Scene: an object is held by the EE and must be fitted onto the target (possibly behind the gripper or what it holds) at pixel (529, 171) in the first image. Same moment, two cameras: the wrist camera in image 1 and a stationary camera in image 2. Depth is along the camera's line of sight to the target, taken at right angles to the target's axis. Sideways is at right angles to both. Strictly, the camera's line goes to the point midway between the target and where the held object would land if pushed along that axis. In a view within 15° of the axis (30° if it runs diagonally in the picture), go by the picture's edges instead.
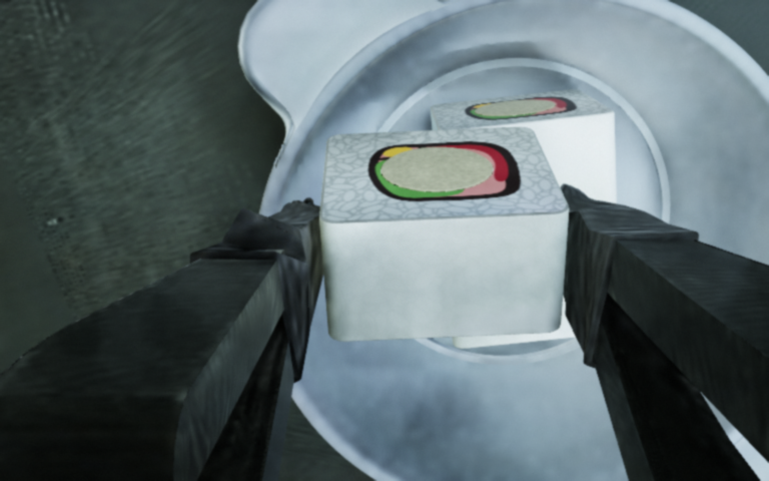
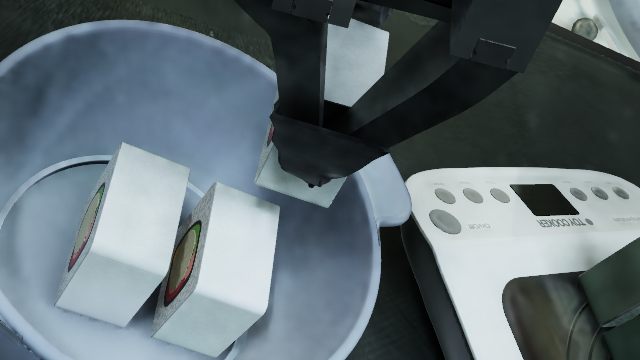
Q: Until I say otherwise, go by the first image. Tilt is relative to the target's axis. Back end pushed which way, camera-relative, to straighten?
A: Toward the camera.
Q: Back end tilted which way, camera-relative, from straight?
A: Away from the camera.
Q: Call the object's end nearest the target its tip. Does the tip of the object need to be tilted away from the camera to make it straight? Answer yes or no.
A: yes
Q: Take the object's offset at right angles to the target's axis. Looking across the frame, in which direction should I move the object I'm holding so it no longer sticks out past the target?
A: To the right.
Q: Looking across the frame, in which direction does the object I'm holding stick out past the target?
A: To the left.
